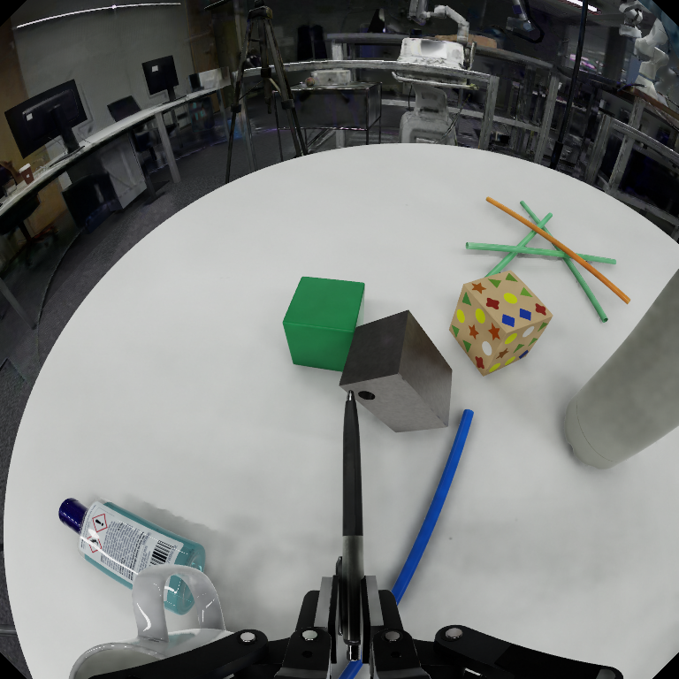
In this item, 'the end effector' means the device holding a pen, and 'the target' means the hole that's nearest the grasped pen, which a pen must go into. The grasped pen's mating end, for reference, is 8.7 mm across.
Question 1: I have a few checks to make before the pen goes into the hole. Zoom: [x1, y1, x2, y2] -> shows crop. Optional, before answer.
[300, 360, 400, 460]
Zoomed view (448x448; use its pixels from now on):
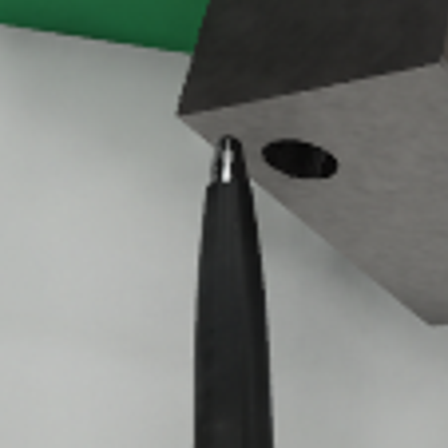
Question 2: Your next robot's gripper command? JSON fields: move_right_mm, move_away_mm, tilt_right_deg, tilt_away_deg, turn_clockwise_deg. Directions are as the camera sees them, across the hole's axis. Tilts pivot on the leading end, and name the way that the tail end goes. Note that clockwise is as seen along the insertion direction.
{"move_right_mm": 9.3, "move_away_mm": 6.4, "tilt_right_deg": -14, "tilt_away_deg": 5, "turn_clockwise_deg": 0}
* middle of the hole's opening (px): x=300, y=160
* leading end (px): x=227, y=141
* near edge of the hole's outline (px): x=305, y=141
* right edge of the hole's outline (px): x=338, y=169
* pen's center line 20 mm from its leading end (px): x=230, y=288
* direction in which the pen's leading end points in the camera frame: [0.00, -0.75, 0.66]
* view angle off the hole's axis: 61.8 degrees
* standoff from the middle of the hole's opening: 3 mm
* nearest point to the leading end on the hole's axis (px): x=294, y=183
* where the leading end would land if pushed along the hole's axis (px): x=233, y=118
